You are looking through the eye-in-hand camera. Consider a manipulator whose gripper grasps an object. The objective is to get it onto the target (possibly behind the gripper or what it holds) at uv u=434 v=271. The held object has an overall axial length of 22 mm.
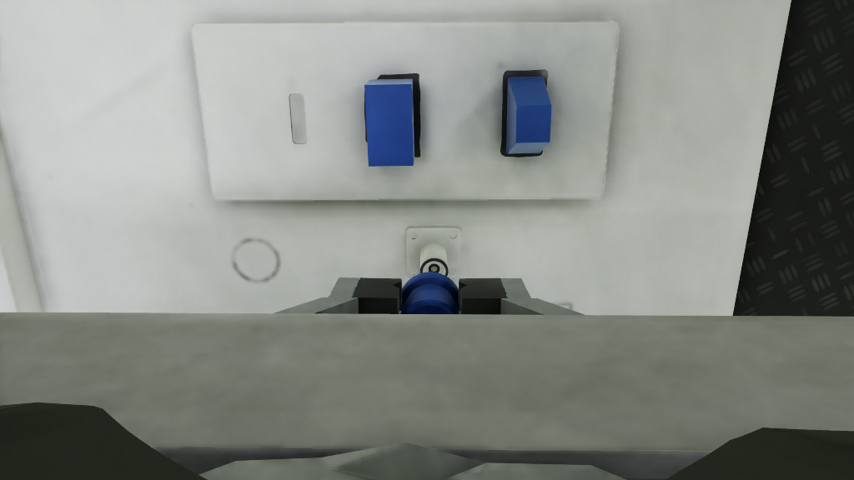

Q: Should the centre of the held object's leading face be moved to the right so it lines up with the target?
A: Yes
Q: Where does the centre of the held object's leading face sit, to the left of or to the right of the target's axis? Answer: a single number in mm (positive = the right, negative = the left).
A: -1
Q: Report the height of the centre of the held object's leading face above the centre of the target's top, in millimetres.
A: 33 mm
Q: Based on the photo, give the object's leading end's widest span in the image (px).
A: 61 px
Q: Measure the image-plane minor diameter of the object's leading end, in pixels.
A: 55 px
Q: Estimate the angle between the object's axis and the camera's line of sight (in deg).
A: 25.1°
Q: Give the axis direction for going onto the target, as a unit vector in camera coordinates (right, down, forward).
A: [-0.01, -0.34, 0.94]
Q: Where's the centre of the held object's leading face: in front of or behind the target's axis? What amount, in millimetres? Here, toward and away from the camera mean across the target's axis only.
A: In front, 7 mm
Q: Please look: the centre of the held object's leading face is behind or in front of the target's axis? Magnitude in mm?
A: In front, 7 mm
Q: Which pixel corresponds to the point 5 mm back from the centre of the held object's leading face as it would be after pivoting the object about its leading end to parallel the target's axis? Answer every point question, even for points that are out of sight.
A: (430, 308)
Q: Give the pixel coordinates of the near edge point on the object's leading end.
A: (429, 271)
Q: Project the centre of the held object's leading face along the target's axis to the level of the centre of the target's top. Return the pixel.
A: (429, 251)
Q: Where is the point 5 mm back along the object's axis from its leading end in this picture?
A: (430, 308)
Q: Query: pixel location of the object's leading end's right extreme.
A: (460, 298)
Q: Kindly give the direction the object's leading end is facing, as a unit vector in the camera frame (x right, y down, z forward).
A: [0.01, -0.33, 0.94]
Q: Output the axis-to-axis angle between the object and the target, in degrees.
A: 1.1°
